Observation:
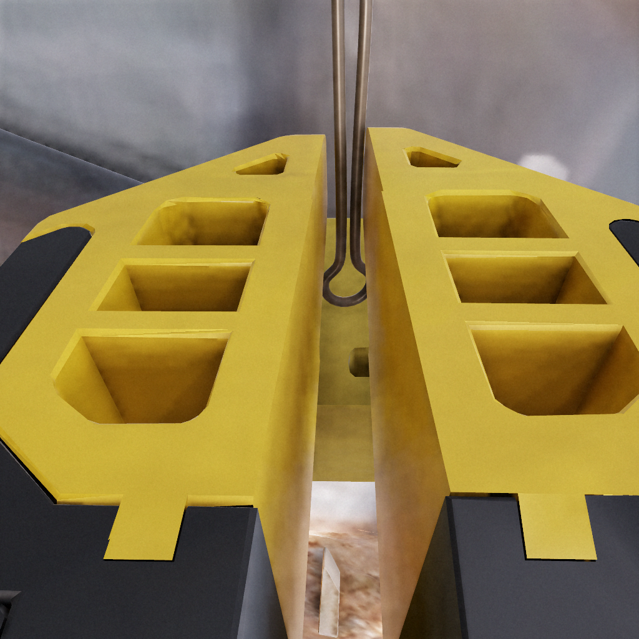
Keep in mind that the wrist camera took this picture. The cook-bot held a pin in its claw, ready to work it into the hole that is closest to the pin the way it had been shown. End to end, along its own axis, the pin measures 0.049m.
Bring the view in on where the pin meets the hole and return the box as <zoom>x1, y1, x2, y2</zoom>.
<zoom>170, 90, 490, 410</zoom>
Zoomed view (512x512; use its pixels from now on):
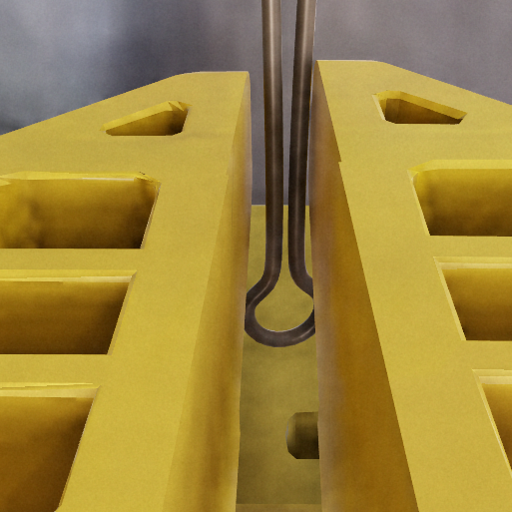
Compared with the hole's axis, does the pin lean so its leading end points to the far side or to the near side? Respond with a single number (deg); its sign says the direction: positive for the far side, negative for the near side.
-18.0
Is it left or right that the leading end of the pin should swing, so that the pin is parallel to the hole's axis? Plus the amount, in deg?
1.1° left
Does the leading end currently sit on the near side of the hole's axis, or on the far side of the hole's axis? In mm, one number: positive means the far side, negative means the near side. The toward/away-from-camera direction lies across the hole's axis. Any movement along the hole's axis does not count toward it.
0.4
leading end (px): [283, 345]
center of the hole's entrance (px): [346, 434]
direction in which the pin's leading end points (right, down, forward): [0.01, 0.76, 0.65]
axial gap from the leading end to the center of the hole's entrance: 15.5 mm
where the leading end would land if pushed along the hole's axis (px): [282, 426]
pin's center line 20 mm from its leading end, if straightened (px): [286, 206]
